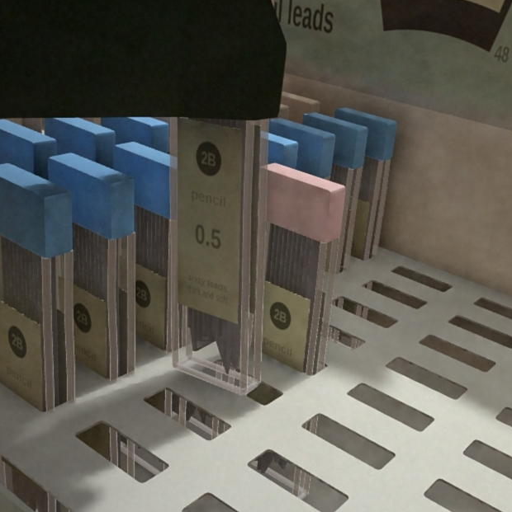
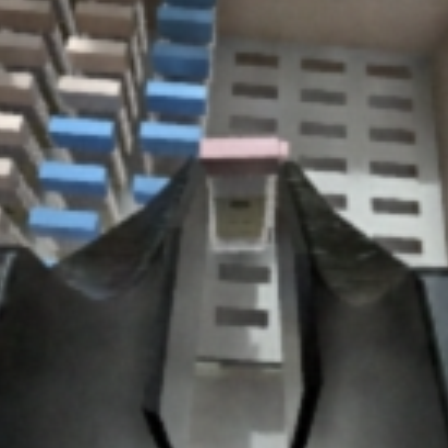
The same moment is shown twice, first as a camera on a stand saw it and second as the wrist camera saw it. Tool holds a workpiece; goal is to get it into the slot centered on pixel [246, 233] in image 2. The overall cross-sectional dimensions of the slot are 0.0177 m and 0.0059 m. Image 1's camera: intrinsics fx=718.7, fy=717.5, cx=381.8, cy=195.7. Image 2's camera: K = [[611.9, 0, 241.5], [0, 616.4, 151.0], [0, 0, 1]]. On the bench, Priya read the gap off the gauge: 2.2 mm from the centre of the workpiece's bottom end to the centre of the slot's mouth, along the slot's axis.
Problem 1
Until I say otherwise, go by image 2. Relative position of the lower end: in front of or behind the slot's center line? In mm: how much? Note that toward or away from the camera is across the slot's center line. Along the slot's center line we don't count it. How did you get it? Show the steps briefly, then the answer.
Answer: Image 2: lower end at (239, 244), slot at (246, 233)
Image 1: lower end at (215, 376), slot at (241, 381)
Let g be the gap along the axis, d the offset away from image 2's camera, and s the offset to the right in image 2
s ≈ -1.7 mm
In image 2 it looks -4.1 mm out along the axis: 0.32 g + 0.95 d + 0.01 s = -4.1
In image 1 it looks 0.8 mm out along the axis: 0.83 g + 0.35 d - 0.43 s = 0.8
Solving: g = 2.2 mm, d = -5.0 mm
=> 5.0 mm in front
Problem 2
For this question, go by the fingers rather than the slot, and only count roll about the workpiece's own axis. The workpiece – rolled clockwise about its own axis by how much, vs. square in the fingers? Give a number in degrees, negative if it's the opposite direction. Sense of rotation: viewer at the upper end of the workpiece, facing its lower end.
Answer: -3
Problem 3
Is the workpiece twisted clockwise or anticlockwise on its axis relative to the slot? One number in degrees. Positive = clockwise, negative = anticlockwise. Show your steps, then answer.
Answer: Across its lower end, its midline runs from (212, 244) to (266, 243)
Matched to the slot, that would run from (212, 242) to (266, 245)
So it's rolled about 5° anticlockwise
=> -5
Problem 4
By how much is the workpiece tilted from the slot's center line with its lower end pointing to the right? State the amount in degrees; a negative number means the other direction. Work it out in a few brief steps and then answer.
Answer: Lower end at (239, 244)
50 mm back along its center line: (239, 186)
If it were straight, that would be at (251, 187)
The difference has a component of 12.2 px to the left
At about 3.83 px/mm, that's 12.2 / 3.83 = 3.2 mm
Its upper end leans asin(3.2 / 50) = 4° that way, so its lower end points to the right
=> 4
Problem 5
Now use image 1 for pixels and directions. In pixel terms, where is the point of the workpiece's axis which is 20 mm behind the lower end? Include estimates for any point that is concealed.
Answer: (216, 280)
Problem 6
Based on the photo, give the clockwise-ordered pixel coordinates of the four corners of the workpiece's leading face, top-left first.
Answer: (170, 368), (189, 356), (262, 384), (244, 397)
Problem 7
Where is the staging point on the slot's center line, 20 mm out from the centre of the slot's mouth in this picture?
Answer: (248, 290)
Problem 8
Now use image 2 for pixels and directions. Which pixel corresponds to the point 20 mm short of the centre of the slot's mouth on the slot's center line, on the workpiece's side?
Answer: (251, 213)
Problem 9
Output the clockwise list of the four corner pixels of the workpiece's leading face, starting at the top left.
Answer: (212, 237), (265, 235), (266, 251), (212, 252)
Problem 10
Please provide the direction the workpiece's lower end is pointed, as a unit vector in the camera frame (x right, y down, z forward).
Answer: [-0.01, 0.43, 0.90]
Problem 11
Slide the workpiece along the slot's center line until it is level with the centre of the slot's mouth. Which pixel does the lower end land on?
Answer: (238, 245)
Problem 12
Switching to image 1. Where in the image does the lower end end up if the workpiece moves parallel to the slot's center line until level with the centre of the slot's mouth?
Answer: (214, 386)
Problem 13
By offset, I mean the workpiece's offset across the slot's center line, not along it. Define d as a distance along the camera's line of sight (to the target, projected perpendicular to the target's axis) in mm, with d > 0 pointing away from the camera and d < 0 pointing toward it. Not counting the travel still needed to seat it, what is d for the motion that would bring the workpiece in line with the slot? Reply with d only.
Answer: 1.7
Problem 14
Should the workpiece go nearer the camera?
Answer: No
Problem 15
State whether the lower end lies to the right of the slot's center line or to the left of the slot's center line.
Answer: Left
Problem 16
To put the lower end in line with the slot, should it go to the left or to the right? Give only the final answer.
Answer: Right
